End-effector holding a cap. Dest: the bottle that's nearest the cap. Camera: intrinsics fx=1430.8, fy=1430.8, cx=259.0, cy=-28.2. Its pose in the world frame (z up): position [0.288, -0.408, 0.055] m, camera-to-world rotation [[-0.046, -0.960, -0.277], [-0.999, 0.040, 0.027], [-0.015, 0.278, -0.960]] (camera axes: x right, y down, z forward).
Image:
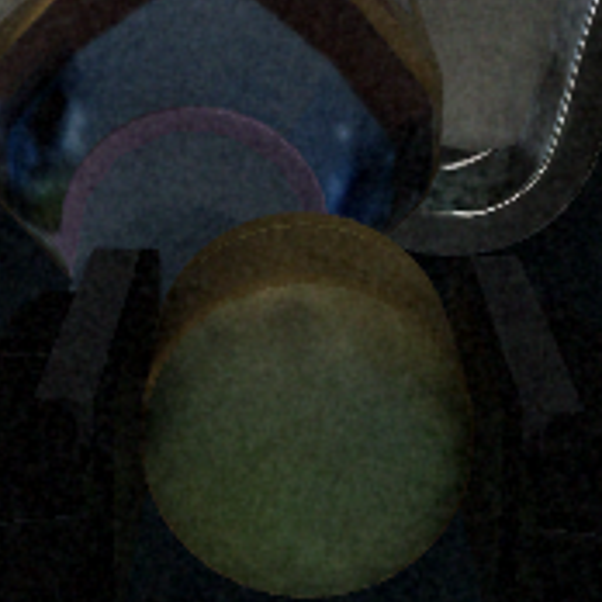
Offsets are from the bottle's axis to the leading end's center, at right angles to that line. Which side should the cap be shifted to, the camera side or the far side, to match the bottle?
The far side, 1.0 mm.

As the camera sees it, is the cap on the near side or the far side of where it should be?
the near side

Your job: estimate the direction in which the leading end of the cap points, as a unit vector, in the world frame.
[-0.17, 0.00, -0.99]

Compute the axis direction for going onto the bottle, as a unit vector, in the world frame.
[0.00, 0.00, -1.00]

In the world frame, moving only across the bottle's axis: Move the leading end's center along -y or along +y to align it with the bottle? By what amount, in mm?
13.0 mm +y

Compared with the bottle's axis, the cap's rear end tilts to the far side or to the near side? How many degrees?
10 degrees to the near side

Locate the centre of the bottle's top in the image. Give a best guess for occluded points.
[186, 315]

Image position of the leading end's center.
[302, 356]

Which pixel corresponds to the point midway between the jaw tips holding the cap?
[304, 361]

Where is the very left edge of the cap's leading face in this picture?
[152, 348]

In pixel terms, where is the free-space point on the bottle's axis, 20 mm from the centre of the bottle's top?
[173, 417]

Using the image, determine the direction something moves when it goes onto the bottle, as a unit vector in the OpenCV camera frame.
[0.02, -0.28, 0.96]

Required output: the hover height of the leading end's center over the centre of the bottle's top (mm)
8.9

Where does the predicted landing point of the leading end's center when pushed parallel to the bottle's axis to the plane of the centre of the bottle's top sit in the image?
[301, 314]
